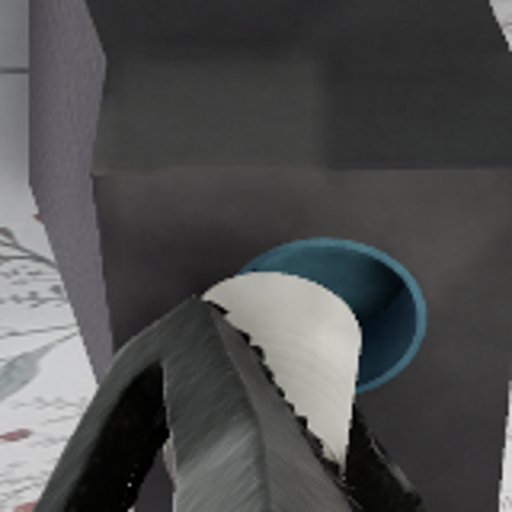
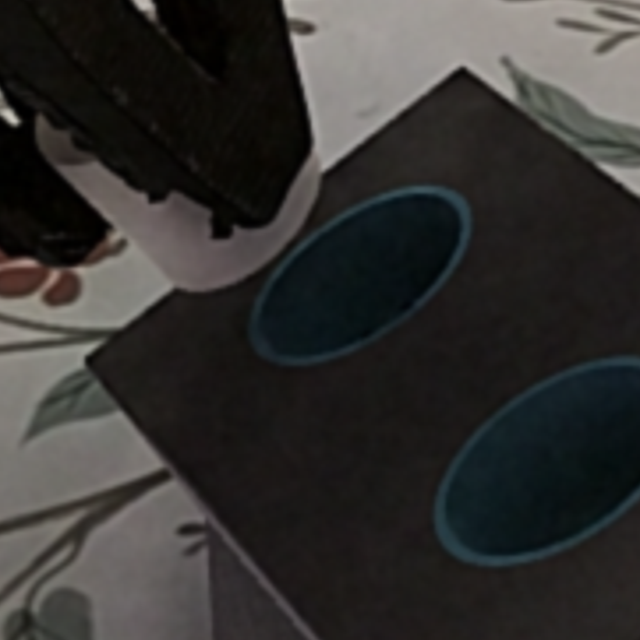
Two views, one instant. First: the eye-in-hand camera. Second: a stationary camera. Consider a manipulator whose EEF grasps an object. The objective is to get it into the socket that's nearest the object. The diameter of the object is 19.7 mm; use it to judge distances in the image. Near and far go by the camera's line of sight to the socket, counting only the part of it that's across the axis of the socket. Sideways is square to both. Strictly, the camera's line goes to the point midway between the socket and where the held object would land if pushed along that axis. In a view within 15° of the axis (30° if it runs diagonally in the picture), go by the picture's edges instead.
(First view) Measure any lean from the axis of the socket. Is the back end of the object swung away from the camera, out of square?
Yes

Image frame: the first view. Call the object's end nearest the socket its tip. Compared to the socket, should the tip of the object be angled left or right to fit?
Left.

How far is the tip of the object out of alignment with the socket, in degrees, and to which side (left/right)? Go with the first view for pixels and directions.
7 degrees, right

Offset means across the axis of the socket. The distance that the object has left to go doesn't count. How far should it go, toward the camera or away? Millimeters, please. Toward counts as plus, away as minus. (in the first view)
-6.9 mm

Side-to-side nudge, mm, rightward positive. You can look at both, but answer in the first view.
5.5 mm
